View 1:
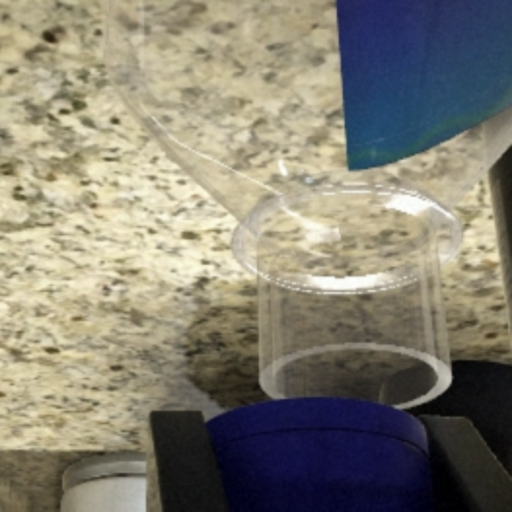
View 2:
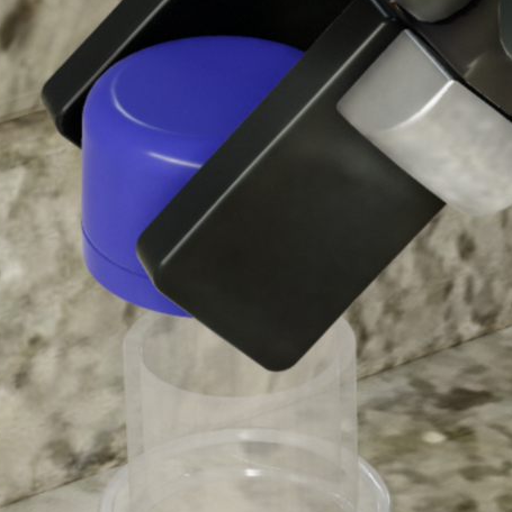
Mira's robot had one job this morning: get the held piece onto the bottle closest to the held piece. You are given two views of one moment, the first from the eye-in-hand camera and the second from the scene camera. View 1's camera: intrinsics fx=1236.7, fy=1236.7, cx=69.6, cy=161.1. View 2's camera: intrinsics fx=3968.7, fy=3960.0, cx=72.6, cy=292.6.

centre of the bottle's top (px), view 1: (354, 381)
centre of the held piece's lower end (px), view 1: (307, 438)
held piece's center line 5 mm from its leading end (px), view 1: (310, 475)
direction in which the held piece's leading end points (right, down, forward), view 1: [0.03, -0.85, 0.53]
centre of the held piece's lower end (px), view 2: (220, 248)
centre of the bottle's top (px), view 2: (238, 345)
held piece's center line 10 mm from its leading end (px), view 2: (218, 168)
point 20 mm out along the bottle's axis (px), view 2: (233, 182)
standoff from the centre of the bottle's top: 8 mm
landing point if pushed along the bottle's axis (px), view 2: (222, 315)
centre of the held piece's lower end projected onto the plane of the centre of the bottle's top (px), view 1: (305, 377)
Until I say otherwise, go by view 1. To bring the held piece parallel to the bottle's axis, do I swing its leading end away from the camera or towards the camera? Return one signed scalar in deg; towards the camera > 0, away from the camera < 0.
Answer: 0.1
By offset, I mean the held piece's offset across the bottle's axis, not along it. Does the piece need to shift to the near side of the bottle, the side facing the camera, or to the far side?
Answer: far
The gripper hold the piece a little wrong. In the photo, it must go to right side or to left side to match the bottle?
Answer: Right side
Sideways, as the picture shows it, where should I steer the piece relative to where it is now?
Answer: Further right
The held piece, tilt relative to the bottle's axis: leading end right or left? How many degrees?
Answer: 1.9° left
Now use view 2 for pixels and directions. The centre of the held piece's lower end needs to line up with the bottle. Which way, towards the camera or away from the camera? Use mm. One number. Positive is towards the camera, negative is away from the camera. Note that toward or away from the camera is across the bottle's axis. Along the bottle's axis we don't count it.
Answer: 6
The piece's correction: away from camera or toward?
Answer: Toward the camera.
